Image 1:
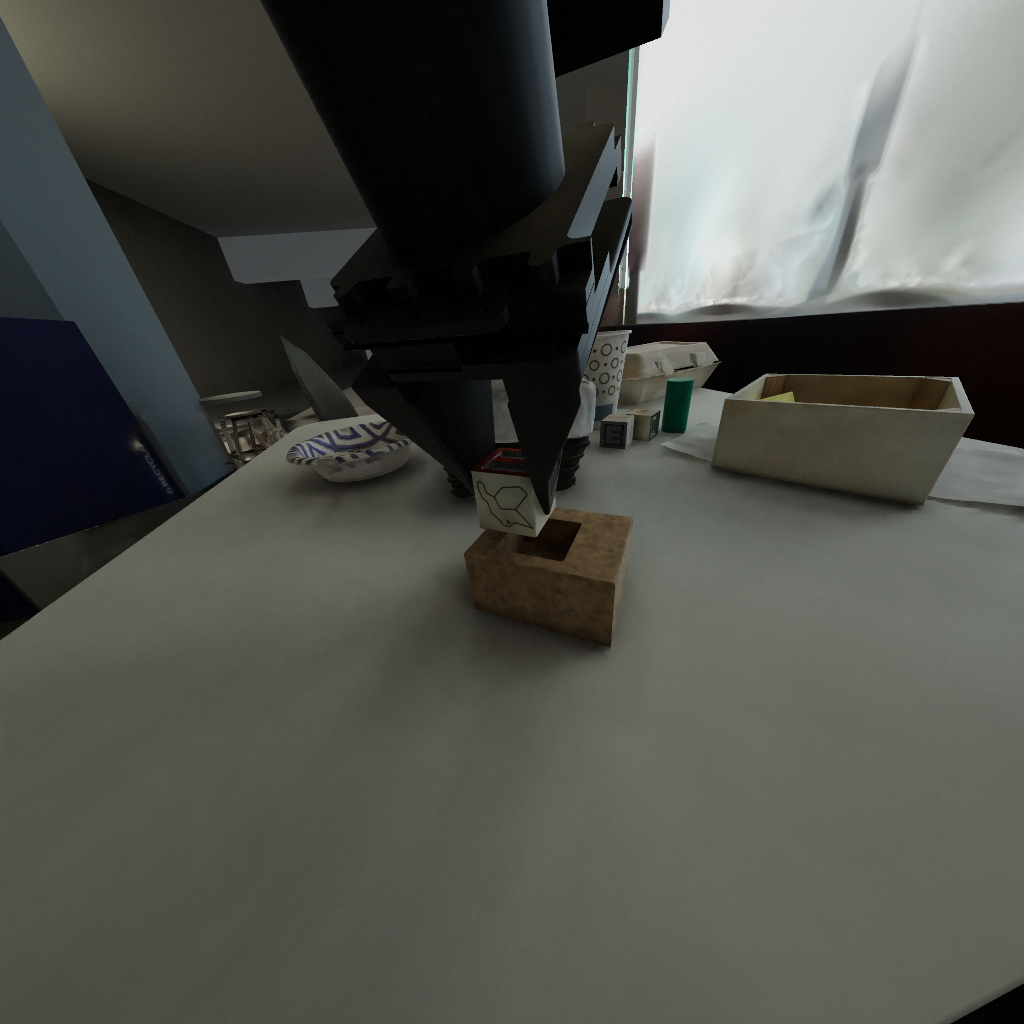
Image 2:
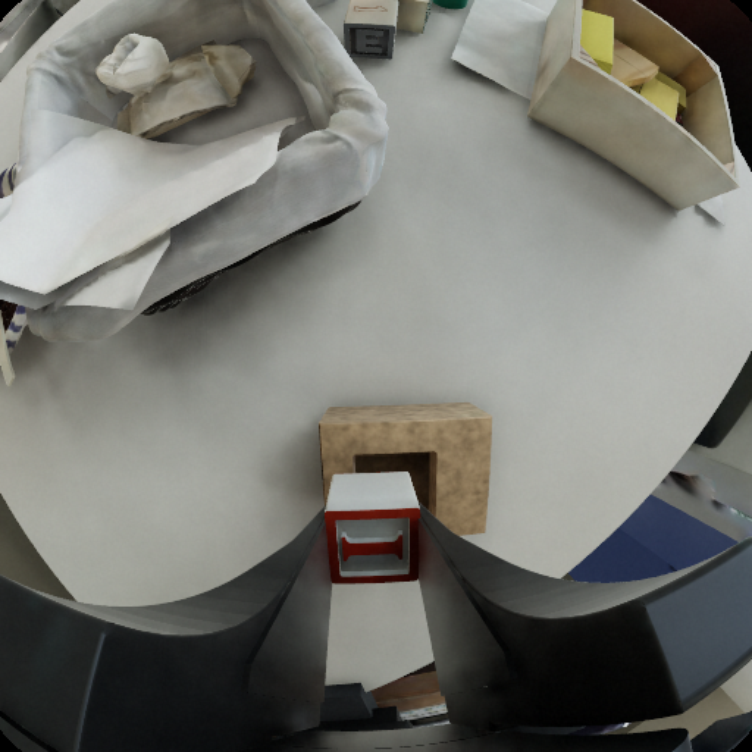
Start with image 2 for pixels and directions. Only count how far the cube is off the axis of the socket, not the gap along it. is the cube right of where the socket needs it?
no

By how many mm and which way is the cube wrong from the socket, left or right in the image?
10.3 mm left
